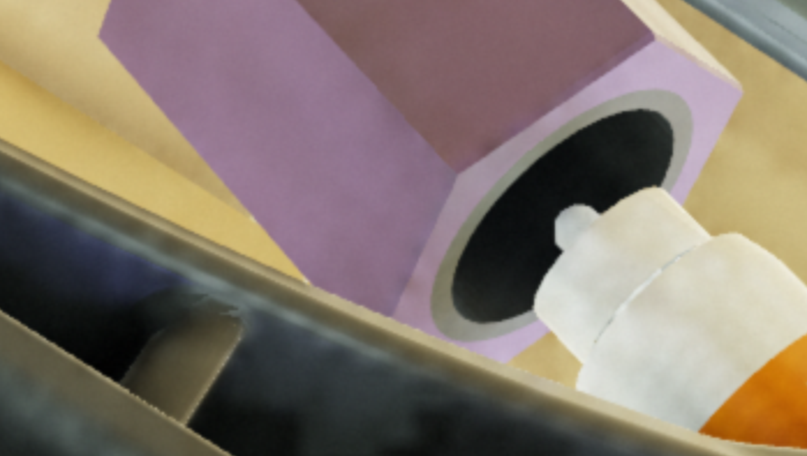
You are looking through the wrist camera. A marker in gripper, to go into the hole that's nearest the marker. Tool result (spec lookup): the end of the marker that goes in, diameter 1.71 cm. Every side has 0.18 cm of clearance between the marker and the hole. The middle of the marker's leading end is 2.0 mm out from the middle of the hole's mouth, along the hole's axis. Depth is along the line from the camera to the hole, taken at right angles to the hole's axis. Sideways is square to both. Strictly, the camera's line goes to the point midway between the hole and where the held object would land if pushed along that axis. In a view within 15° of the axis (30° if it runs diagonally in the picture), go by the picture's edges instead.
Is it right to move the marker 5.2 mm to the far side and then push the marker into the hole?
Not yet. Swing the marker's back end 6° to the near side, pivoting on its leading end. Then make that move, and push it straight in.

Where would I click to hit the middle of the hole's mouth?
[565, 218]

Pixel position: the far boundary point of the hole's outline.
[603, 259]

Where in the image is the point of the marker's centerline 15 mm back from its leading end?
[706, 361]

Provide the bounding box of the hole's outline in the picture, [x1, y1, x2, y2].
[452, 109, 673, 322]

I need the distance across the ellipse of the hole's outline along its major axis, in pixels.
285

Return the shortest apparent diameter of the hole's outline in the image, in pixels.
118

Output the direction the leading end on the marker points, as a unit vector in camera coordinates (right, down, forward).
[-0.67, -0.66, 0.34]

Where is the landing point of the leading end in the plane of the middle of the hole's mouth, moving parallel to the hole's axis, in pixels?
[545, 194]

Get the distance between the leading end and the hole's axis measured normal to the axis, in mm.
5.2
